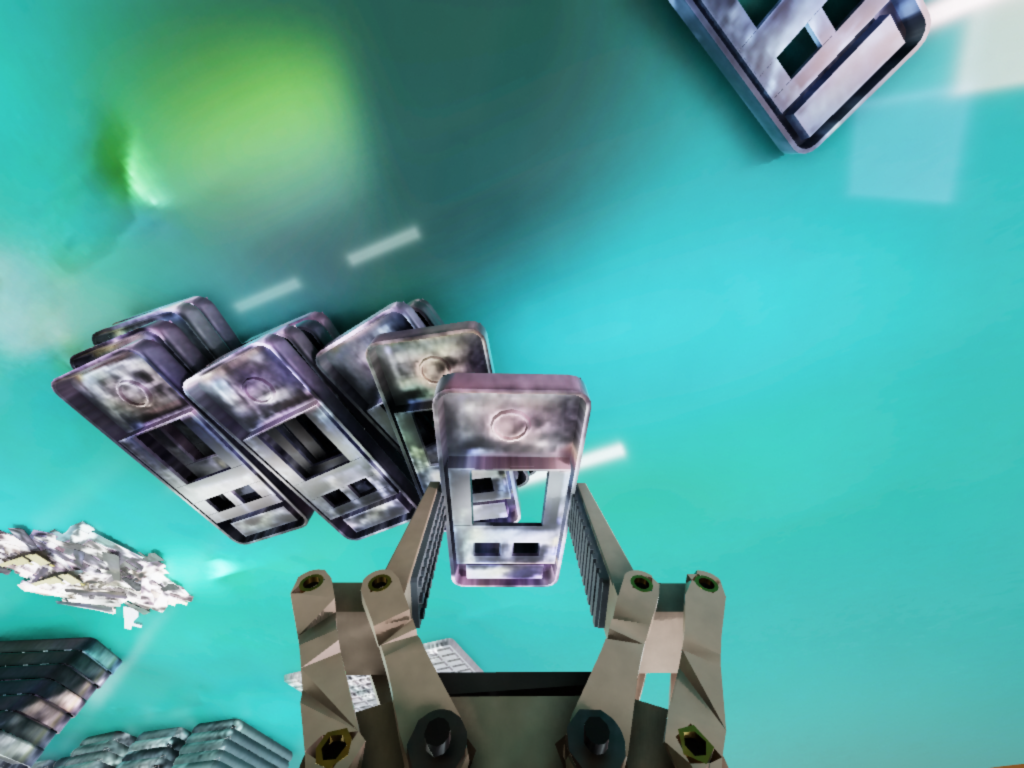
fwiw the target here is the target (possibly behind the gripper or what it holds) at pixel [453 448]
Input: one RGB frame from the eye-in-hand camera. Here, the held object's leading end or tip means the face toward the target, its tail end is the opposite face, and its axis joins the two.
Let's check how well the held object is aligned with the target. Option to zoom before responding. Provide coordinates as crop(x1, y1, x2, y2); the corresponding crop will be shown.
crop(310, 140, 790, 620)
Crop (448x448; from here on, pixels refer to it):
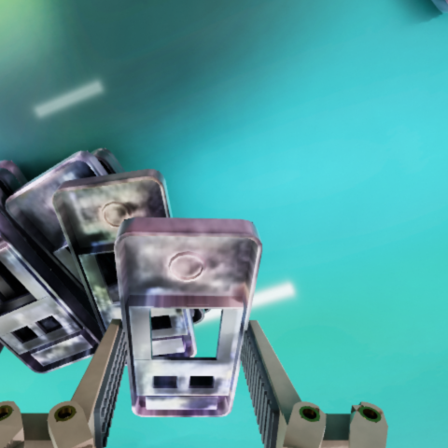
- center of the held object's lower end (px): (184, 325)
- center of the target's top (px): (134, 287)
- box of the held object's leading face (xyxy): [117, 214, 258, 397]
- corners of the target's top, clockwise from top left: (45, 190), (161, 173), (199, 359), (114, 368)
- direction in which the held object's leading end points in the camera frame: [-0.02, -0.57, 0.82]
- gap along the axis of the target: 28.6 mm
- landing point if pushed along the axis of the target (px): (184, 287)

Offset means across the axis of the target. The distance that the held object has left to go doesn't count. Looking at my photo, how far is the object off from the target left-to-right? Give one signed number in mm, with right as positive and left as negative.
+28.4 mm

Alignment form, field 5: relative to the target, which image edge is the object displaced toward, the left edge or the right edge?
Right edge

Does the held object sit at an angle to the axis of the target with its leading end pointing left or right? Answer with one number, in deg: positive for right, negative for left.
-1

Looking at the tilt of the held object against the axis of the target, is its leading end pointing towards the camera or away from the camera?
towards

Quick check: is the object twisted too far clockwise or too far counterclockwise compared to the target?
clockwise
